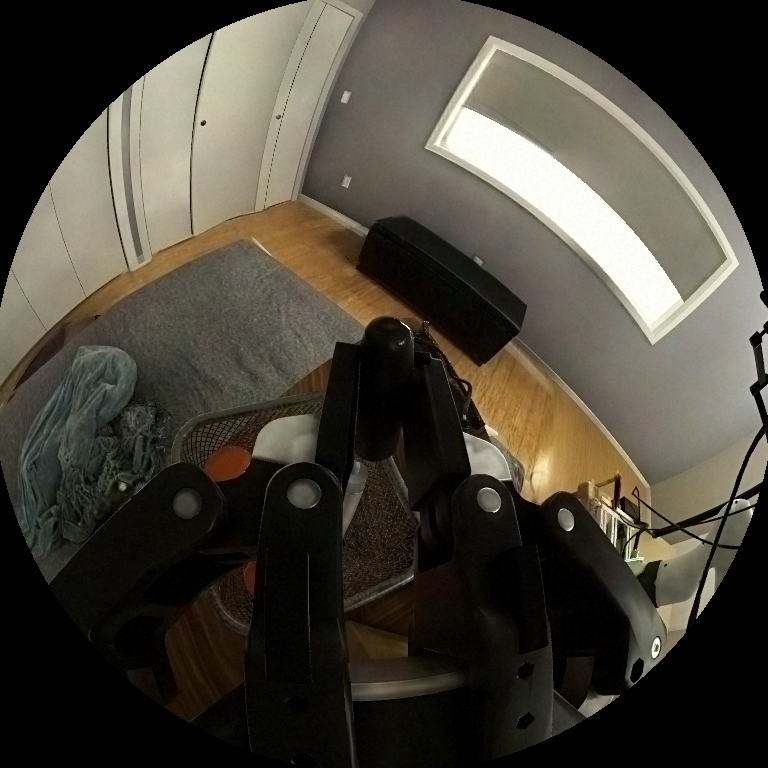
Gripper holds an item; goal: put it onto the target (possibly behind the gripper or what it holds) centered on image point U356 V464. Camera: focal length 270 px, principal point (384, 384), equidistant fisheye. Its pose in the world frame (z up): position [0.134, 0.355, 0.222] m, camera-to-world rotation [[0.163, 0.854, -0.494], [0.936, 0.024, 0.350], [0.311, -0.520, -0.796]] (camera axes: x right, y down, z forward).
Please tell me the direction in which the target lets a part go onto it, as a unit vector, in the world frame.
[0.00, 0.00, -1.00]
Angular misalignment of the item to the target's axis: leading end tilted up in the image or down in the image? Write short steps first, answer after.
Leading end at (373, 440)
50 mm back along its center line: (389, 332)
If it were straight, that would be at (434, 364)
The difference has a component of 28.4 px up in the image
At about 3.19 px/mm, that's 28.4 / 3.19 = 8.9 mm
Its upper end leans asin(8.9 / 50) = 10° that way, so its leading end points down in the image
Final answer: down
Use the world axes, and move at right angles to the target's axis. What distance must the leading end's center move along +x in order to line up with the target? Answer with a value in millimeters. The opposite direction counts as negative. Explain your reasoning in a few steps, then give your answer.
Move right ≈ -0.2 mm, along [0.17, 0.99, 0.00]
Move down in the image ≈ 2.3 mm, along [0.99, -0.17, 0.00]
x: -0.2 × 0.17 + 2.3 × 0.99 = 2.2 mm
Final answer: 2.2
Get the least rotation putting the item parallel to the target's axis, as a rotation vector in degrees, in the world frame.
[-10, 12, 0]
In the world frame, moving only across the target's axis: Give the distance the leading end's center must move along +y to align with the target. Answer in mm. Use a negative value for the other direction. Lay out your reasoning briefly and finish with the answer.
Move right ≈ -0.2 mm, along [0.17, 0.99, 0.00]
Move down in the image ≈ 2.3 mm, along [0.99, -0.17, 0.00]
y: -0.2 × 0.99 + 2.3 × -0.17 = -0.6 mm
Final answer: -0.6
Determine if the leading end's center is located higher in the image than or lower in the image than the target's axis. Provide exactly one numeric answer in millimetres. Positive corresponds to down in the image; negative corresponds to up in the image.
-2.3
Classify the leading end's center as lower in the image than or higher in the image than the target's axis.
higher
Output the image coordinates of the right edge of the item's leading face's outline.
(397, 440)
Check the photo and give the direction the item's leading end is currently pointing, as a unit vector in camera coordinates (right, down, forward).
[-0.11, 0.68, 0.72]
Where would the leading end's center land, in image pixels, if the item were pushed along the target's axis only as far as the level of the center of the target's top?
(357, 460)
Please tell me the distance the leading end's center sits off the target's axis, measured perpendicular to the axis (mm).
2.3
